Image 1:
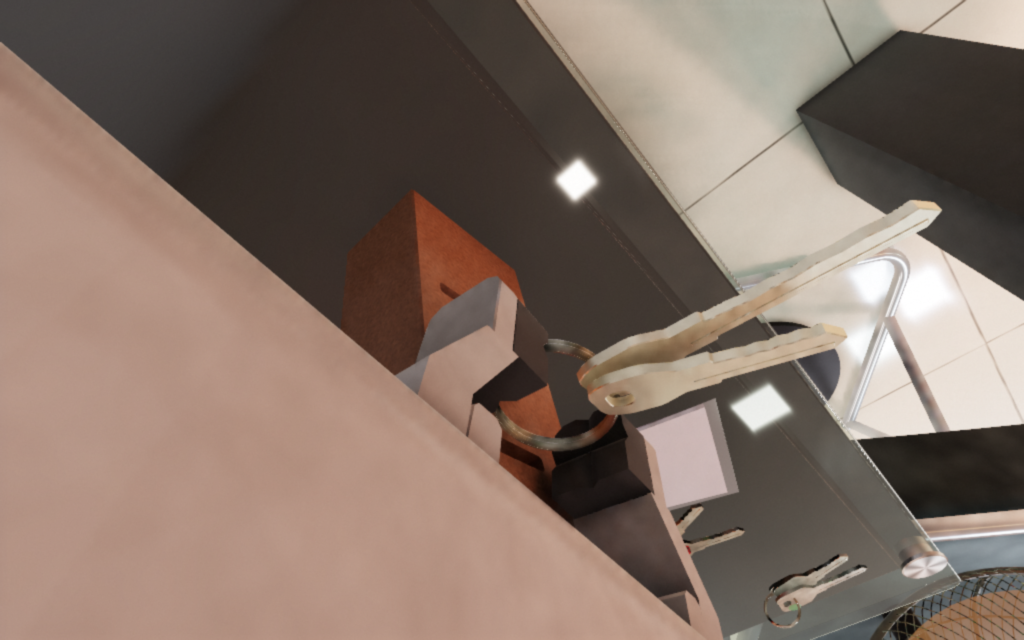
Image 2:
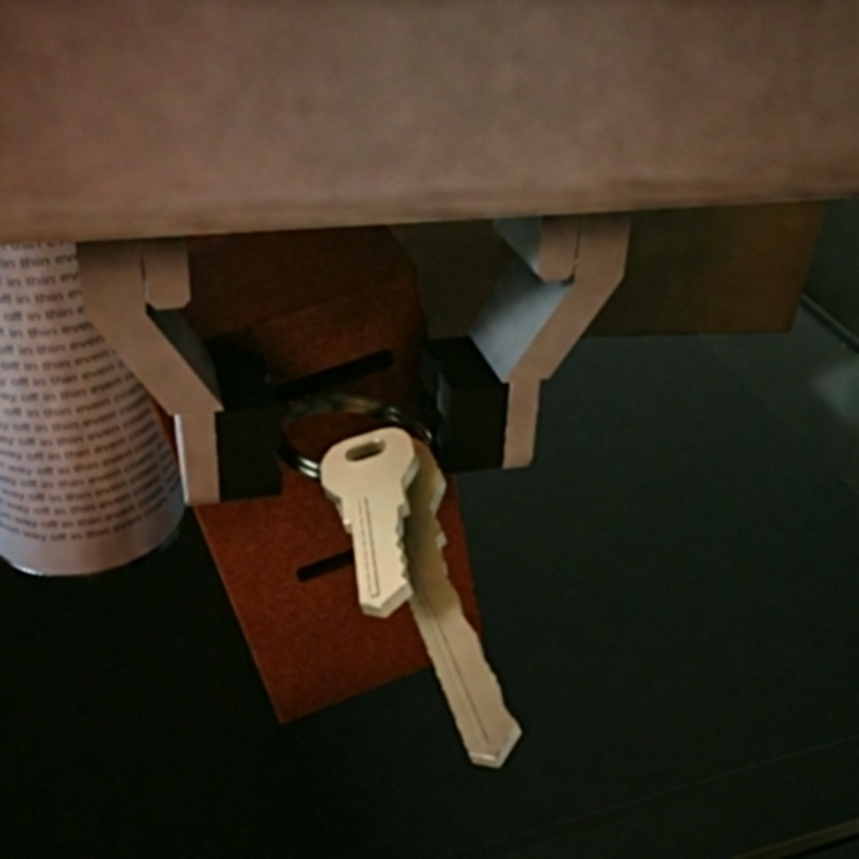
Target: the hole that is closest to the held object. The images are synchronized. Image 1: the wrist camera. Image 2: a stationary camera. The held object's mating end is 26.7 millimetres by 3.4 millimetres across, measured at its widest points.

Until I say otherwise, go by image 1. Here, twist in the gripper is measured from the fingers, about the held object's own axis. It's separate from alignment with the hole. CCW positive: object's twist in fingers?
-9°

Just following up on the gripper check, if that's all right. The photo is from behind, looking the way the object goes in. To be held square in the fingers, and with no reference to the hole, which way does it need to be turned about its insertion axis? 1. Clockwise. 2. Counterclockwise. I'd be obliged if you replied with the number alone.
2

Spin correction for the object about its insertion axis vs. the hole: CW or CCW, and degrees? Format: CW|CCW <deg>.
CCW 22

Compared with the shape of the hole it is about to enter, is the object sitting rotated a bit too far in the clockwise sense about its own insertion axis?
Yes

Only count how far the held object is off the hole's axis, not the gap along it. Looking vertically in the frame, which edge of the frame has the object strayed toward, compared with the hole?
The top edge

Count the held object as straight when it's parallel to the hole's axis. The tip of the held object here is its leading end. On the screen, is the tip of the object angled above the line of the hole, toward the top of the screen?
Yes
